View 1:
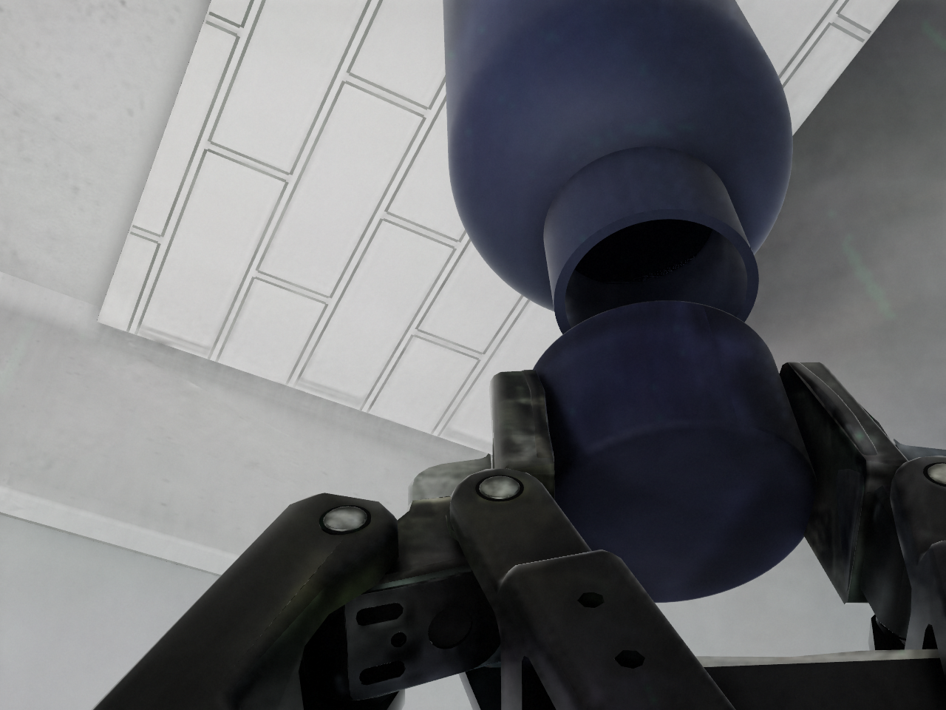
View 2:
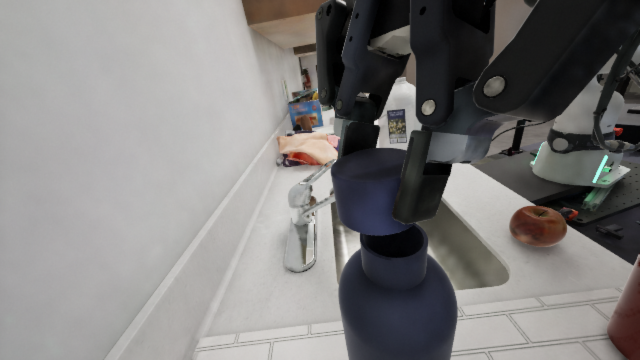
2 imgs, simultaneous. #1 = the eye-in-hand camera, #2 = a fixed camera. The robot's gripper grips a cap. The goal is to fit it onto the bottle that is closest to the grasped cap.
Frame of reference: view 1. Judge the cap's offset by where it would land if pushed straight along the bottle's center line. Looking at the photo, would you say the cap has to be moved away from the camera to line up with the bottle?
No
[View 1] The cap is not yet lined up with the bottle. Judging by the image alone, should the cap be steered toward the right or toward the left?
Toward the right
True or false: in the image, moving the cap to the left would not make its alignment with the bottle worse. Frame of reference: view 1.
False
